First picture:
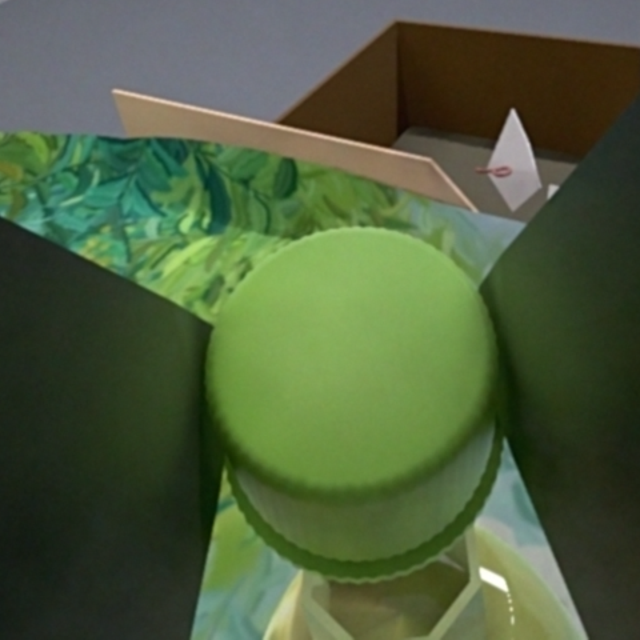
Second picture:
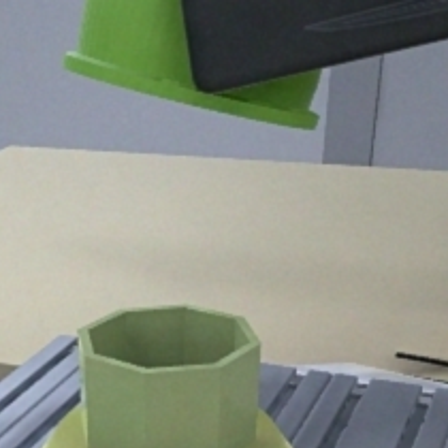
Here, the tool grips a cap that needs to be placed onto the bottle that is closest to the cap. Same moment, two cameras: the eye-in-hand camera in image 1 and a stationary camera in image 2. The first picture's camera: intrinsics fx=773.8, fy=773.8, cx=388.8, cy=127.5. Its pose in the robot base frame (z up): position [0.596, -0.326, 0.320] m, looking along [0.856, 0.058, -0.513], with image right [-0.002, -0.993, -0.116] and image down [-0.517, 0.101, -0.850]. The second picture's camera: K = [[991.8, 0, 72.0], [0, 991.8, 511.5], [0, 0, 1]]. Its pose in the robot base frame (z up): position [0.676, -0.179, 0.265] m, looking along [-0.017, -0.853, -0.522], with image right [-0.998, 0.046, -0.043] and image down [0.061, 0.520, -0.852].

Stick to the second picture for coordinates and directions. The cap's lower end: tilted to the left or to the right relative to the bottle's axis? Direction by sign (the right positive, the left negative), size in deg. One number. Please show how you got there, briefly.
Lower end at (188, 97)
10 mm back along its center line: (210, 11)
If it were straight, that would be at (190, 10)
The difference has a component of 20.4 px to the right
At about 8.2 px/mm, that's 20.4 / 8.2 = 2.5 mm
Its tail end leans asin(2.5 / 10) = 14° that way, so its lower end points to the left
=> -14
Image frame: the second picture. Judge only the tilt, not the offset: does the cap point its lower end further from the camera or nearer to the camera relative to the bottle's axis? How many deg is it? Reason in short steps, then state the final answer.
If it were straight, the cap would be seen about 81° from end-on
It's seen about 87° from end-on
Its tail end leans 87 - 81 = 6° further from the camera, so its lower end points nearer to the camera
=> 6° nearer
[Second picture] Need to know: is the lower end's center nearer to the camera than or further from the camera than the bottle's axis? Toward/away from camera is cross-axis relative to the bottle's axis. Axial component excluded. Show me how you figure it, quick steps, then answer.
The second picture: lower end at (188, 97), bottle at (167, 335)
The first picture: lower end at (364, 424), bottle at (390, 555)
Let g be the gap along the axis, d the offset away from the second picture's camera, and s the offset to the right in the second picture
s ≈ 2.5 mm
In the second picture it looks 30.0 mm out along the axis: 0.93 g + 0.37 d = 30.0
In the first picture it looks 0.1 mm across the axis (right is positive): 0.94 d - 0.33 s = 0.1
Solving: g = 31.9 mm, d = 1.0 mm
=> further
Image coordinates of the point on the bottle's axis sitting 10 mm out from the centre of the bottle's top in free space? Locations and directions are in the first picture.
(381, 513)
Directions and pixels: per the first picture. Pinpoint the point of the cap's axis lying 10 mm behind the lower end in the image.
(357, 386)
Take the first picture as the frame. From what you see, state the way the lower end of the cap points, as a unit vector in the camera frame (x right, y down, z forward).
[0.05, 0.69, 0.72]
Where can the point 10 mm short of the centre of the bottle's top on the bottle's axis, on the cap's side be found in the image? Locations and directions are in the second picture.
(167, 267)
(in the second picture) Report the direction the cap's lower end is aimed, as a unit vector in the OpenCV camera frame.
[-0.21, 0.87, 0.44]
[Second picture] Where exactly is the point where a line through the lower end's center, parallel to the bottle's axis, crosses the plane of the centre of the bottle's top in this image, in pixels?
(184, 333)
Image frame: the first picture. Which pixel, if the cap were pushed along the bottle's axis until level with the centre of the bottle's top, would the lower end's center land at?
(394, 574)
